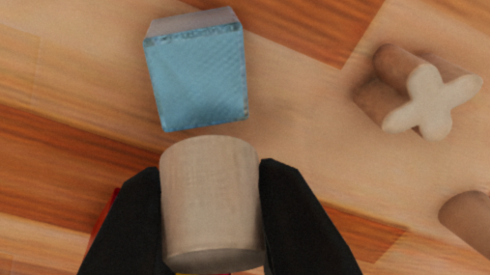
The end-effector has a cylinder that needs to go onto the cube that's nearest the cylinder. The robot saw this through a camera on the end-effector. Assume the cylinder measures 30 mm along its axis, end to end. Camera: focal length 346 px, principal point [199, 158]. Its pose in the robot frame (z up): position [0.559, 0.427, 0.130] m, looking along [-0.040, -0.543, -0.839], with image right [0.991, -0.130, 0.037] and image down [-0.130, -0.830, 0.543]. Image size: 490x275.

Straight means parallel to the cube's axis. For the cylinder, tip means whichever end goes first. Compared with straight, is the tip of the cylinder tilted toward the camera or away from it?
The tip is tilted 27° toward the camera.
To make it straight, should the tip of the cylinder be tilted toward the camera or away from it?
The tip should be tilted 27° away from the camera.
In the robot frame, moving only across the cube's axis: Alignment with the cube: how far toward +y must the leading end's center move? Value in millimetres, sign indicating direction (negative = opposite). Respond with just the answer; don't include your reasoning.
18.6
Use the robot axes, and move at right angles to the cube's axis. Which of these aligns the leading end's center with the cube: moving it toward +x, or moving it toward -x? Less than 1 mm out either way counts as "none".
none
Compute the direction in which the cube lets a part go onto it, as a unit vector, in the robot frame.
[0.00, 0.00, -1.00]
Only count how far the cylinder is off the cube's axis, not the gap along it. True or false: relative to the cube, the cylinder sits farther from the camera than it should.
True
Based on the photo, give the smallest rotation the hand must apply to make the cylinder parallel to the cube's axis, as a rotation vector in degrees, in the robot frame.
[-27, 3, 0]
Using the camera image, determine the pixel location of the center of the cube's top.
[199, 83]
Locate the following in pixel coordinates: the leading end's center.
[208, 160]
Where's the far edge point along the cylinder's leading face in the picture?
[211, 181]
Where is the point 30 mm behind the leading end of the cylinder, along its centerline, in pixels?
[216, 263]
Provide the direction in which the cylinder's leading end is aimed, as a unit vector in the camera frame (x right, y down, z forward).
[-0.05, -0.87, 0.49]
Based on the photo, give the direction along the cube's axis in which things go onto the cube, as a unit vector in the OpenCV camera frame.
[-0.04, -0.54, 0.84]
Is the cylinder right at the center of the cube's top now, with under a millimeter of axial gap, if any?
No
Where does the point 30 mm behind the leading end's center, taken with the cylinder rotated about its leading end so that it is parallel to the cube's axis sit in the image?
[216, 234]
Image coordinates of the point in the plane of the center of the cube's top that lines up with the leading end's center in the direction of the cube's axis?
[206, 137]
